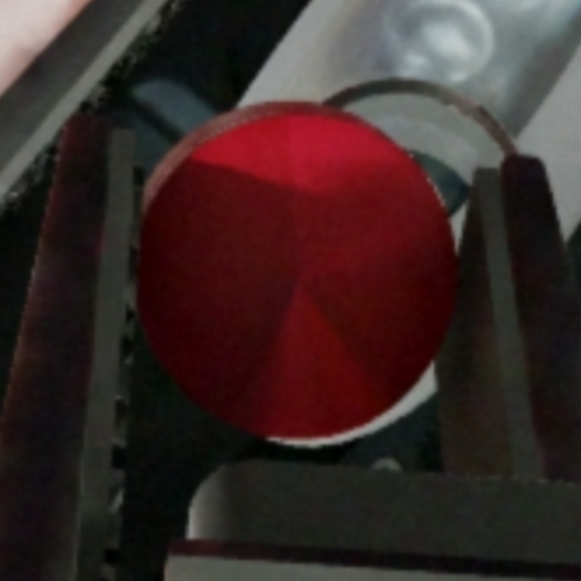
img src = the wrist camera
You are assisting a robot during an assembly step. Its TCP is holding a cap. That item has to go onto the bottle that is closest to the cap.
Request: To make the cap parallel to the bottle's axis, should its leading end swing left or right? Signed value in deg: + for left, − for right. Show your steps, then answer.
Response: Leading end at (287, 256)
10 mm back along its center line: (293, 269)
If it were straight, that would be at (277, 276)
The difference has a component of 15.8 px right
At about 10.72 px/mm, that's 15.8 / 10.72 = 1.5 mm
Its tail end leans asin(1.5 / 10) = 9° that way, so its leading end points left
Answer: -9
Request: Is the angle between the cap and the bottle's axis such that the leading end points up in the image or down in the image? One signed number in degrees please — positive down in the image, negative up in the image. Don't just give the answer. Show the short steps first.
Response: Leading end at (287, 256)
10 mm back along its center line: (293, 269)
If it were straight, that would be at (277, 276)
The difference has a component of 7.3 px up in the image
At about 10.54 px/mm, that's 7.3 / 10.54 = 0.7 mm
Its tail end leans asin(0.7 / 10) = 4° that way, so its leading end points down in the image
Answer: 4
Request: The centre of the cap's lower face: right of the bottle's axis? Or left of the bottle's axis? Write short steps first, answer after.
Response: Leading end at (287, 256), bottle at (392, 242)
Gap along the axis ≈ 5.2 mm
Pushed straight on, it lands at (291, 246)
Its miss has a component of 100.7 px left
Scale that way ≈ 10.02 px/mm
Offset = 100.7 / 10.02 = 10.0 mm
Answer: left
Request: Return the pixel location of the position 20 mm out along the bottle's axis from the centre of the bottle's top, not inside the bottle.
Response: (383, 282)
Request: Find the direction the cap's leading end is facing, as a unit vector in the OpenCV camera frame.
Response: [-0.12, -0.14, 0.98]
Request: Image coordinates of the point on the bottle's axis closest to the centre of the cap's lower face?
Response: (390, 251)
